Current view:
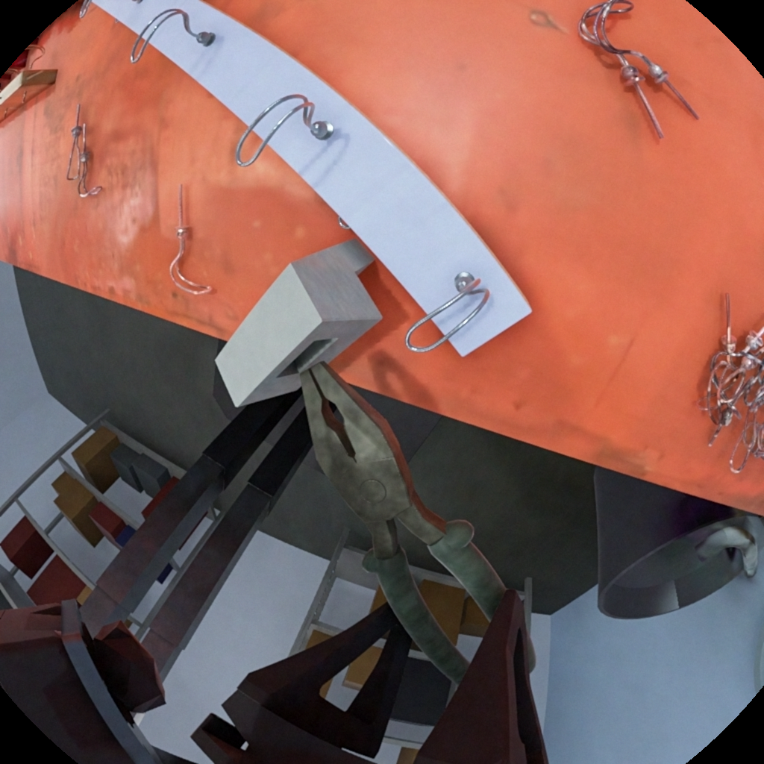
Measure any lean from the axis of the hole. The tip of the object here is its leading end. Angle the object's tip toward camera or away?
away
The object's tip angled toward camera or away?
toward
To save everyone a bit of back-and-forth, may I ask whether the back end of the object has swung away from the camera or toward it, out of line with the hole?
Away
